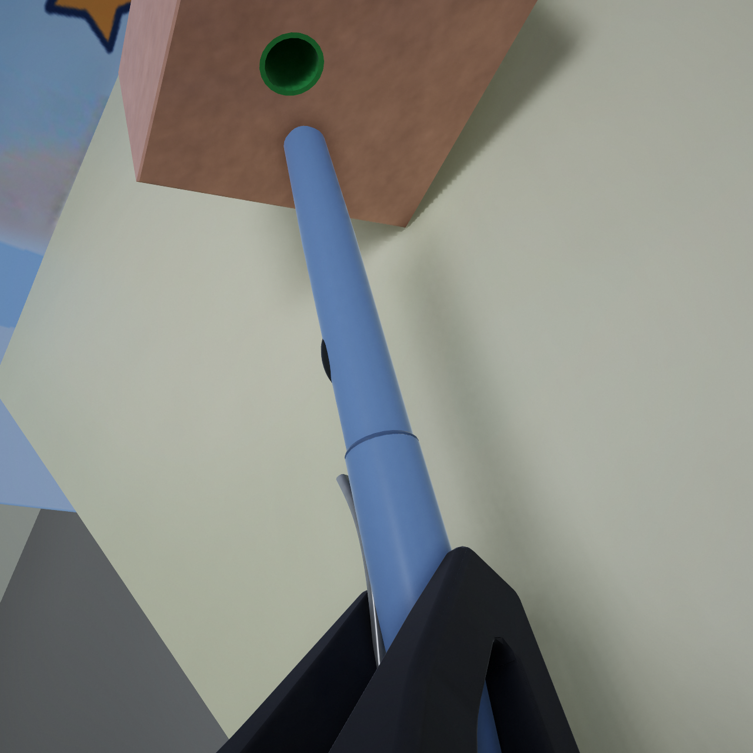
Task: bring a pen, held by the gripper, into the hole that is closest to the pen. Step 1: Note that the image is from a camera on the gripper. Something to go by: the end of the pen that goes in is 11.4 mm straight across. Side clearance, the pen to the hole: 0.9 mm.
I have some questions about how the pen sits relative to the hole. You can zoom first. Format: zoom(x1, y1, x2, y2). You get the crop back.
zoom(160, 0, 440, 280)
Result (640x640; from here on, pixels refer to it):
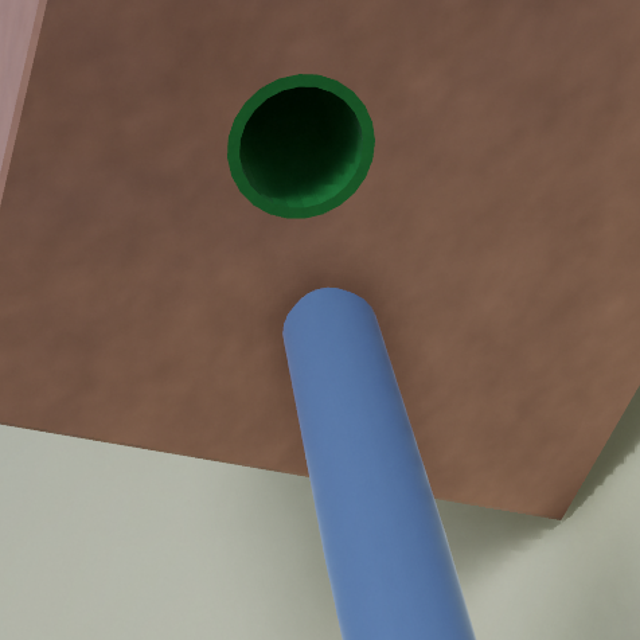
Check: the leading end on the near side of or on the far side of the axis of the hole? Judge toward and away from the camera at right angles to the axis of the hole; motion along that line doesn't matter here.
Far side
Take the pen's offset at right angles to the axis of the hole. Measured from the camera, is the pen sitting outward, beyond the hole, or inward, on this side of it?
Outward
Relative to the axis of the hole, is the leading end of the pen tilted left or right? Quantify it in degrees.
Right, 5 degrees
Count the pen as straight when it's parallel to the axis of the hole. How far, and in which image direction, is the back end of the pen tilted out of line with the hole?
5° to the left
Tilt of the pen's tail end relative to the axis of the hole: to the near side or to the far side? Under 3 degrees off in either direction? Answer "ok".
ok
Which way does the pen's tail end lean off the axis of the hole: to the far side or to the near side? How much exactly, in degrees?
Far side, 1 degree
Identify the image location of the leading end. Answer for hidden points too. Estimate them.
[327, 318]
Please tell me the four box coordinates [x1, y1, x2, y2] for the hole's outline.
[239, 86, 363, 207]
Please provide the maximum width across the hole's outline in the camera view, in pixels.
127 px
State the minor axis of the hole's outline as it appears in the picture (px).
118 px
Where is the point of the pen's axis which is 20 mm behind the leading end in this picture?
[360, 448]
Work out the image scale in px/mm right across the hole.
9.4
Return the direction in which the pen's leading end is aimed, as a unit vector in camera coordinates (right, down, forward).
[-0.22, -0.82, 0.52]
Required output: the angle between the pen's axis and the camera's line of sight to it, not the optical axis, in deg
38 degrees
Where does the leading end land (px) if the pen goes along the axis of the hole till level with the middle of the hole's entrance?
[292, 232]
